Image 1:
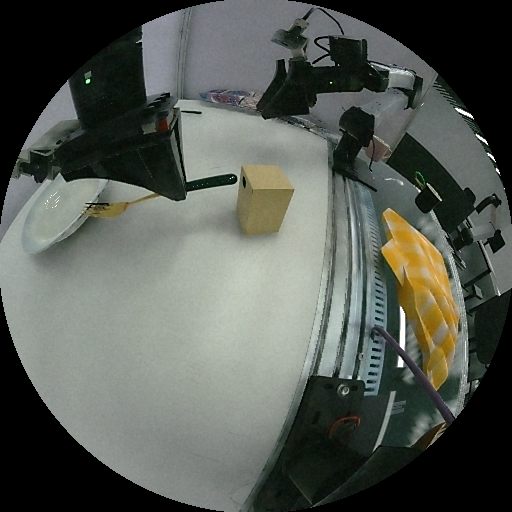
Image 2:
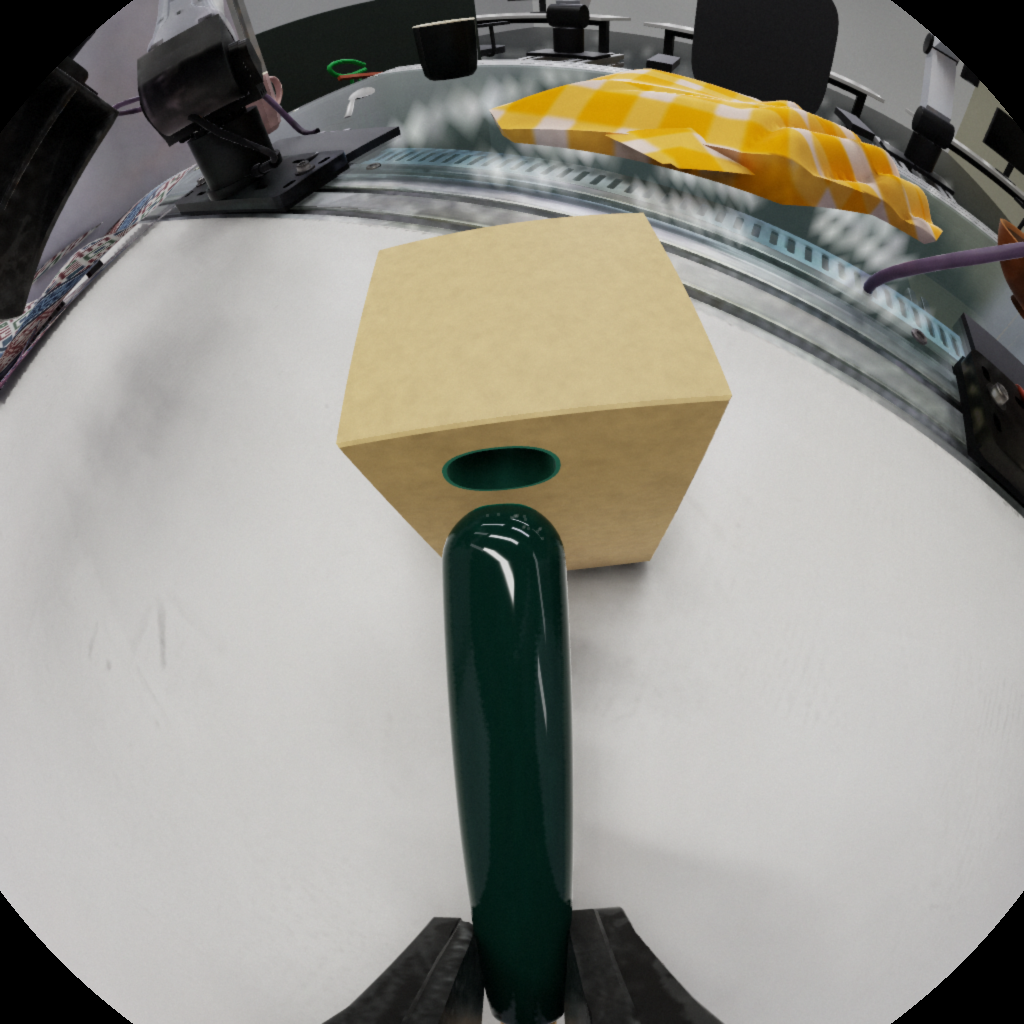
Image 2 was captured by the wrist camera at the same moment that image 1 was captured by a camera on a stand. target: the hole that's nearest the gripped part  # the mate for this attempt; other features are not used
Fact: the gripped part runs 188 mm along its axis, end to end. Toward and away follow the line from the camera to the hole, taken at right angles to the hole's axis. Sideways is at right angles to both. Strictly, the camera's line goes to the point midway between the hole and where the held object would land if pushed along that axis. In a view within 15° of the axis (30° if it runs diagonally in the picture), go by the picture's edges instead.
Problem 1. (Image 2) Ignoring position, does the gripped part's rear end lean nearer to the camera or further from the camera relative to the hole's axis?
Further
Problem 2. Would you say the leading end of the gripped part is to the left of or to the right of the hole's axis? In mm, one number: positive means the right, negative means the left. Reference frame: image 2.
-0.3
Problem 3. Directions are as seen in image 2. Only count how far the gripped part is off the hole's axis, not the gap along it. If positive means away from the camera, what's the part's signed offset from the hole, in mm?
-5.8 mm
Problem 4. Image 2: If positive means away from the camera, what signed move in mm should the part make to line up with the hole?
+5.8 mm
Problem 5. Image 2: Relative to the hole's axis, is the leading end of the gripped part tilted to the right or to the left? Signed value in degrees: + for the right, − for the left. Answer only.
1
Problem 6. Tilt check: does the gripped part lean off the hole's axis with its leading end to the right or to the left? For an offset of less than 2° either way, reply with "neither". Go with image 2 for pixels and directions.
neither
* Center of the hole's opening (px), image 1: (244, 182)
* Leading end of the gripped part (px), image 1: (237, 178)
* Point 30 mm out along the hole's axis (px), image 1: (216, 183)
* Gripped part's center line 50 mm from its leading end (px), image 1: (190, 186)
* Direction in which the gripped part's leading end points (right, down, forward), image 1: [0.97, -0.18, 0.15]
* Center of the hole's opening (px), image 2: (501, 470)
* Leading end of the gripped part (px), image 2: (501, 506)
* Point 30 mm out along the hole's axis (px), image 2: (514, 695)
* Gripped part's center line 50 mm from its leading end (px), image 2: (519, 899)
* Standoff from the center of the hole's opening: 8.1 mm
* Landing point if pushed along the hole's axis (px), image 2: (498, 448)
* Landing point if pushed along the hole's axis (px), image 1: (244, 178)
